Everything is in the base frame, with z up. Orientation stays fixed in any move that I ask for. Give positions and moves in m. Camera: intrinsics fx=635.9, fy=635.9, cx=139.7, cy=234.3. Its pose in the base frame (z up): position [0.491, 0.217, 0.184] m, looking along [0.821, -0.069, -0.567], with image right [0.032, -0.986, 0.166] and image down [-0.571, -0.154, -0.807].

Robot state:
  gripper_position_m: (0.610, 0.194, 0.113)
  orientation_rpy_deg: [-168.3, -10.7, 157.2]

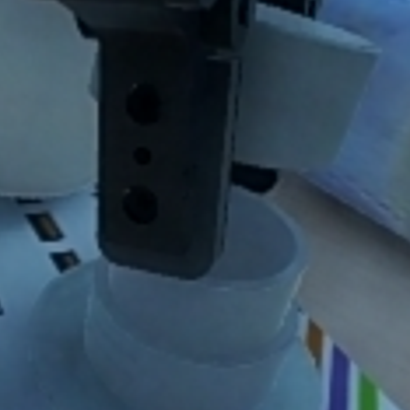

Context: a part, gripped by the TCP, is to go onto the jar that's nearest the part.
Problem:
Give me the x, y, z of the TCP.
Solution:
(0.610, 0.194, 0.113)

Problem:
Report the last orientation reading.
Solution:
[-168.3, -10.7, 157.2]

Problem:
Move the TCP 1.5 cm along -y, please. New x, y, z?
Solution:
(0.610, 0.179, 0.113)
